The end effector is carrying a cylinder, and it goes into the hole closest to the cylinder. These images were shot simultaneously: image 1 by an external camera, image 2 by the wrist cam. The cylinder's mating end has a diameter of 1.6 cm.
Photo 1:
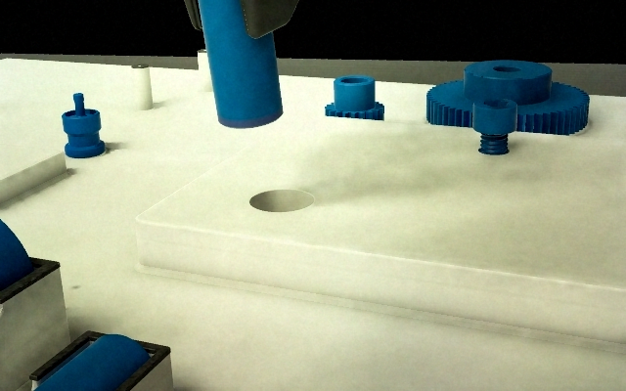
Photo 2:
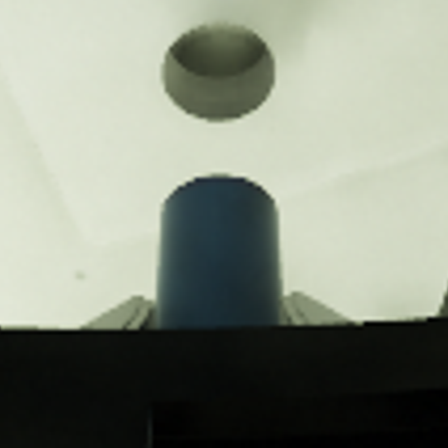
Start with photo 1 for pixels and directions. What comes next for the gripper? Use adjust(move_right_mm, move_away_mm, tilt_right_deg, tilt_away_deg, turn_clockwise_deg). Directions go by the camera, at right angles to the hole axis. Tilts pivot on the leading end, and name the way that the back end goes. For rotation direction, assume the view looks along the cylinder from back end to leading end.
adjust(6.8, 6.6, 5, 4, 0)
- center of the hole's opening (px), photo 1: [282, 199]
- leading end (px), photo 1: [251, 117]
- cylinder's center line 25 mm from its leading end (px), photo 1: [235, 16]
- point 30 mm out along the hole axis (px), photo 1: [277, 87]
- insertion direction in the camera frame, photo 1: [0.03, 0.94, 0.35]
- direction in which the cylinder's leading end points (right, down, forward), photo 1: [0.11, 0.90, 0.42]
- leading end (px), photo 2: [219, 216]
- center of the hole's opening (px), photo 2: [218, 73]
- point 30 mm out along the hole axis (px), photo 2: [219, 182]
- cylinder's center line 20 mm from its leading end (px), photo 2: [218, 319]
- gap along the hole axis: 24 mm
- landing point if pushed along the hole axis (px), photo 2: [218, 127]
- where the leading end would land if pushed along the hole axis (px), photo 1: [256, 210]
